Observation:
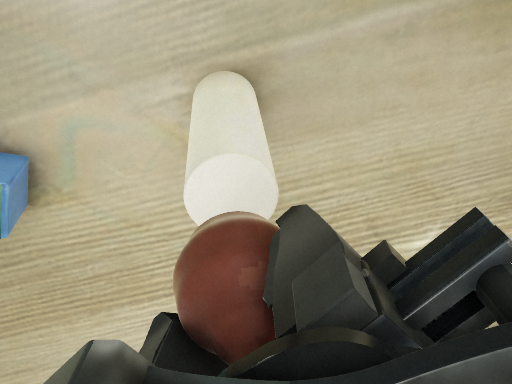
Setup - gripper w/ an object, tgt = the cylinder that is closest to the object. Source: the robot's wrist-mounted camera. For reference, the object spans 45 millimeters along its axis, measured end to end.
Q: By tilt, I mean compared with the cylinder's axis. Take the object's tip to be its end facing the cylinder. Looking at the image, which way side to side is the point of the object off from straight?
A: Left
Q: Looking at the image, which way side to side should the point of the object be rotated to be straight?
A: Right
